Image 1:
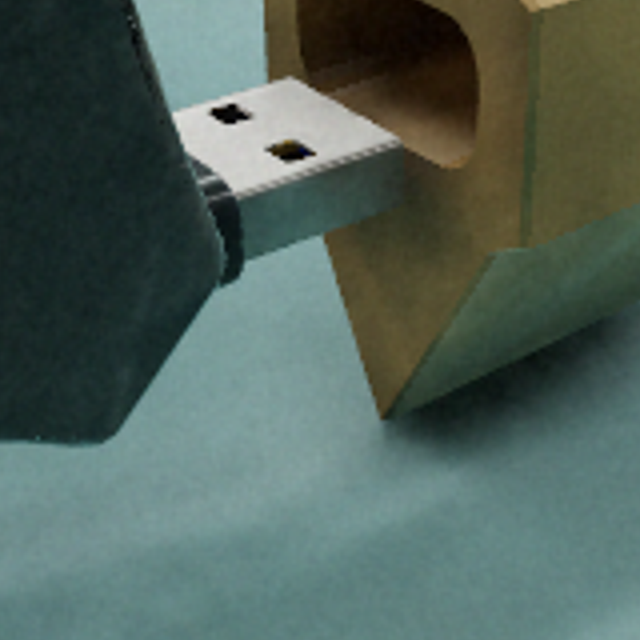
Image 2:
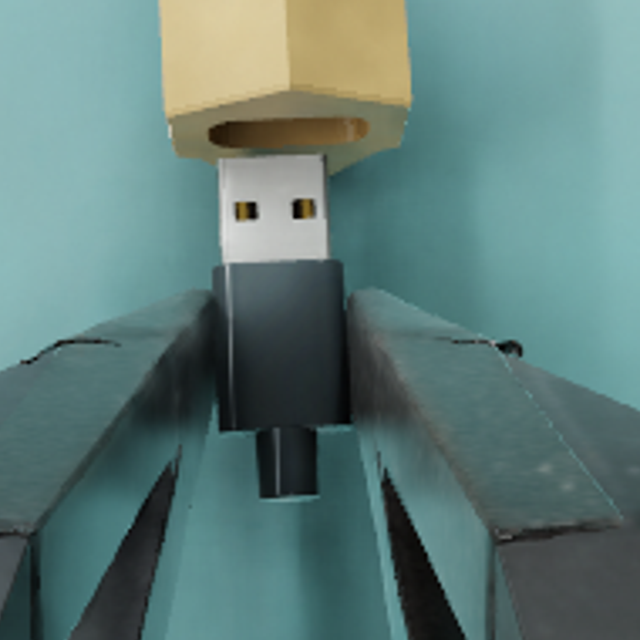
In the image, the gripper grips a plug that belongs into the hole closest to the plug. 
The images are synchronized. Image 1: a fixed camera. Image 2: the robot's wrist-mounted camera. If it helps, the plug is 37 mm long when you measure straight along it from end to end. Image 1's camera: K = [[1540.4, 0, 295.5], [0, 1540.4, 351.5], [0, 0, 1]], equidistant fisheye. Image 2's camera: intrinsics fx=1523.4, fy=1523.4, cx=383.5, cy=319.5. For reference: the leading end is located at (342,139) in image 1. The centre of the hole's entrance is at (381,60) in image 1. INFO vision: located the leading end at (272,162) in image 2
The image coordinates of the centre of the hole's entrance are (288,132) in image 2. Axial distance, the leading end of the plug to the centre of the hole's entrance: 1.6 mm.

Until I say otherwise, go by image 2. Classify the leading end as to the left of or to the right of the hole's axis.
Left

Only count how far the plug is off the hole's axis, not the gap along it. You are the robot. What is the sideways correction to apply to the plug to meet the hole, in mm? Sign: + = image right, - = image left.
+2.0 mm

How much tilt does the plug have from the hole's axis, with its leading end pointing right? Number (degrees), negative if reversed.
0

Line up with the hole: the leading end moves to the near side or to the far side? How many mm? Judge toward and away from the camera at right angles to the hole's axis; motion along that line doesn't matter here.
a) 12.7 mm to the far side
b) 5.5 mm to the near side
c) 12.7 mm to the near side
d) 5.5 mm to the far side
b

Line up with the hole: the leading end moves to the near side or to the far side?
Near side
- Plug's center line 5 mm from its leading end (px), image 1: (274,161)
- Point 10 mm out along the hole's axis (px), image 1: (241,105)
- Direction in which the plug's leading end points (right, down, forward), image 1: [0.82, -0.33, 0.47]
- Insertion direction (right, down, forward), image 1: [0.81, -0.35, 0.47]
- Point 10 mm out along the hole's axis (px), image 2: (294,223)
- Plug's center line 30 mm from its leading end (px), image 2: (286,433)
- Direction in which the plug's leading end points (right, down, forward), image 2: [-0.06, -0.98, 0.19]
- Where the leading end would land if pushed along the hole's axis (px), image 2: (271,148)
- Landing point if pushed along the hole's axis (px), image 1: (362,131)

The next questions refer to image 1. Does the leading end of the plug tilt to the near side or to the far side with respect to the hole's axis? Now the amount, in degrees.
0°
